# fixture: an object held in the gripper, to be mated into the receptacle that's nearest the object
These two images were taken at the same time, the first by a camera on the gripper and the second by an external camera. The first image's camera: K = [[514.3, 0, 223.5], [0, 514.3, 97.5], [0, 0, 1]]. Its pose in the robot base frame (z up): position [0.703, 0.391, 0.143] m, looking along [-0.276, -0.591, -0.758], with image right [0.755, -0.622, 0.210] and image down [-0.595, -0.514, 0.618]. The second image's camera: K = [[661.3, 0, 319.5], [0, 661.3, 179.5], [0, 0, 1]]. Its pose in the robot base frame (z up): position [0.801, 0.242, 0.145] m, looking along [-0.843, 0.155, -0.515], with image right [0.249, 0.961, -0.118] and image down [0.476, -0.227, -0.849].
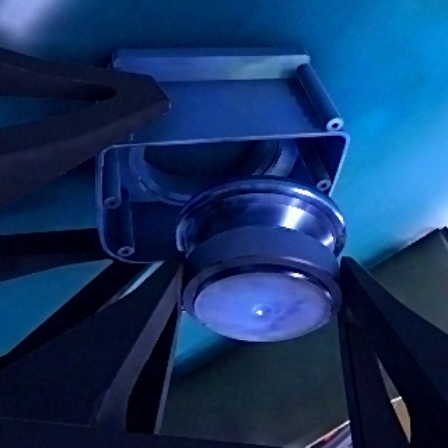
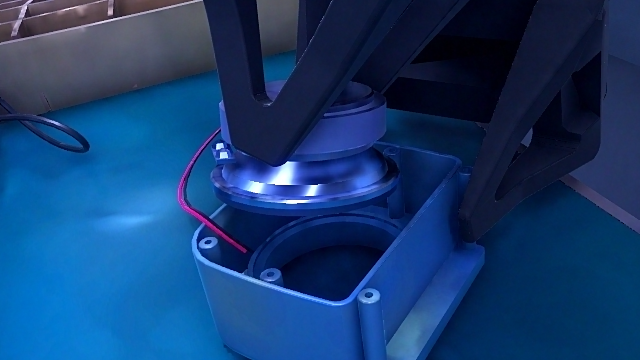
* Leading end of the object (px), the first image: (259, 230)
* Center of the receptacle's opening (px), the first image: (221, 204)
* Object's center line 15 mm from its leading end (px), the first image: (260, 273)
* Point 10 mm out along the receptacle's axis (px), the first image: (227, 228)
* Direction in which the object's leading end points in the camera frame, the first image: [0.02, -0.64, 0.77]
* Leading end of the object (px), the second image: (305, 181)
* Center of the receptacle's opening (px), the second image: (324, 201)
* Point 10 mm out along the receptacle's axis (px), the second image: (321, 173)
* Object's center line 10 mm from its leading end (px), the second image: (304, 147)
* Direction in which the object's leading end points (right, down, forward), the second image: [0.02, 0.95, 0.32]
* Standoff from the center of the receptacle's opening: 13 mm
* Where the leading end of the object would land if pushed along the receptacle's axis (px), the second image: (311, 219)
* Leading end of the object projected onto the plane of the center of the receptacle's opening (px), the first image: (249, 199)
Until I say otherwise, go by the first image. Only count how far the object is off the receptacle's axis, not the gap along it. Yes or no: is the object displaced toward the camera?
No
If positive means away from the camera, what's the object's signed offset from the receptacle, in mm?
+2 mm
